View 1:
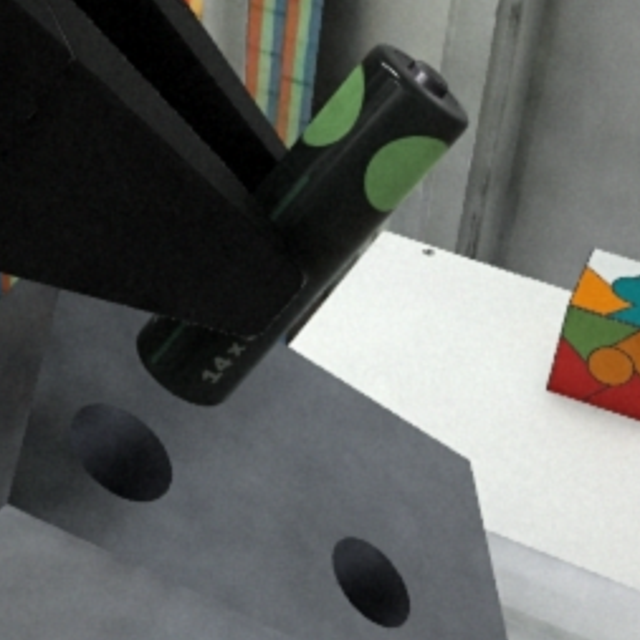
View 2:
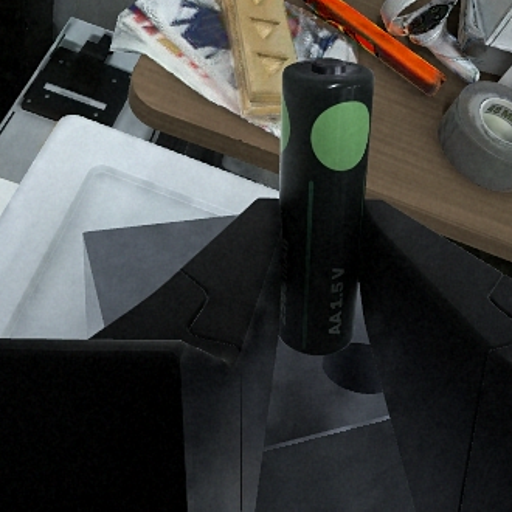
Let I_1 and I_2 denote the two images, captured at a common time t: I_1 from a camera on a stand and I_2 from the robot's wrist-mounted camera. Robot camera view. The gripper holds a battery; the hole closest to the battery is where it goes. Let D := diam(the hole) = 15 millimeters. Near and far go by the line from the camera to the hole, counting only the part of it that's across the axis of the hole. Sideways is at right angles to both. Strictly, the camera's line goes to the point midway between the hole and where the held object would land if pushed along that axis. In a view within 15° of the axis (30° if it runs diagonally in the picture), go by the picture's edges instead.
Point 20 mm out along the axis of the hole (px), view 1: (222, 353)
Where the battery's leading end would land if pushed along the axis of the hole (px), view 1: (141, 407)
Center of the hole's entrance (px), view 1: (122, 451)
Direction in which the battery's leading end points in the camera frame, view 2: [-0.01, 0.93, 0.37]
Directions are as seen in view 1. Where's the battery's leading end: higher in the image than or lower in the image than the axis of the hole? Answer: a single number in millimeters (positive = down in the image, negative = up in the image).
-2.3
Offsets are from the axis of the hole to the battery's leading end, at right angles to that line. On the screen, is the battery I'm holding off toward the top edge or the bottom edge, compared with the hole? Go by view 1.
top
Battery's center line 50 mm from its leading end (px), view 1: (429, 77)
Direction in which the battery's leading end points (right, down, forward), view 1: [-0.65, 0.68, 0.34]
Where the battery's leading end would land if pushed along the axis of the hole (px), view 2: (311, 370)
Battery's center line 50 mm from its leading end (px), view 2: (328, 65)
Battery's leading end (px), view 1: (180, 369)
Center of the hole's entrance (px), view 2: (361, 366)
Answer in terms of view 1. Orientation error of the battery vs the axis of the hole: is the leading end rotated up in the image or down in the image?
Down
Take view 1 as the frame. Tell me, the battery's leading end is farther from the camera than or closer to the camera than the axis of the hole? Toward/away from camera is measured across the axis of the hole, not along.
Farther
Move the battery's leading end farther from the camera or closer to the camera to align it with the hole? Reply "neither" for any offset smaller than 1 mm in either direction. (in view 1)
Closer
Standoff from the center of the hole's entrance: 8.5 mm
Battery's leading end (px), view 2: (314, 331)
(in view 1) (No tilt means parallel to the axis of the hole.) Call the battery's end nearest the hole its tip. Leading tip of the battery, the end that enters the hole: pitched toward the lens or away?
Toward the lens
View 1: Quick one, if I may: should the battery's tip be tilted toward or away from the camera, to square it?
Away
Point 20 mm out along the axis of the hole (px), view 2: (372, 273)
